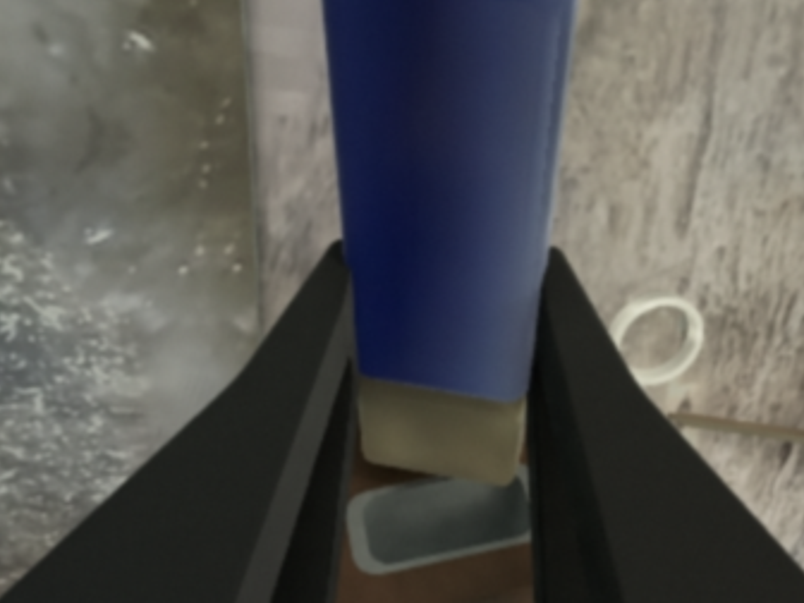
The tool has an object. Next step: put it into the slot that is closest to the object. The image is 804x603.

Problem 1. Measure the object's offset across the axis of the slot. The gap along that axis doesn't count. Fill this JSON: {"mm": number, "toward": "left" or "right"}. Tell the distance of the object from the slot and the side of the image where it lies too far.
{"mm": 0.9, "toward": "left"}
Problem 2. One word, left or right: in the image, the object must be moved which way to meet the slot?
right
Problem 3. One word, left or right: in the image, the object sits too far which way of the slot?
left
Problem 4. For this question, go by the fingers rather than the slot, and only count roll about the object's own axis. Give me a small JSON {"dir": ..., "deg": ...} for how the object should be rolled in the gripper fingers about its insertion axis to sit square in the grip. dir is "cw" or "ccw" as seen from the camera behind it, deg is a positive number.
{"dir": "ccw", "deg": 10.4}
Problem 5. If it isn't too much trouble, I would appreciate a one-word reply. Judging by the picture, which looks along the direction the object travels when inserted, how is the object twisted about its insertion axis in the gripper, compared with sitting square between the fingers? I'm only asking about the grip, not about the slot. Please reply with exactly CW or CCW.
CW
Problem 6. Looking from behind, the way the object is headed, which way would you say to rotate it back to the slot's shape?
Counterclockwise.
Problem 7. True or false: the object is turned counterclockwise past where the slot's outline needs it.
False
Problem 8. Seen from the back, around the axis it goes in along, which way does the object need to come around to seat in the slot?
Counterclockwise
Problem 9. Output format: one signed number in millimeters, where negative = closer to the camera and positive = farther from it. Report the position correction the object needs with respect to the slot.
-7.8
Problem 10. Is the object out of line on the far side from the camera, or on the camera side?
On the far side from the camera, 7.8 mm.
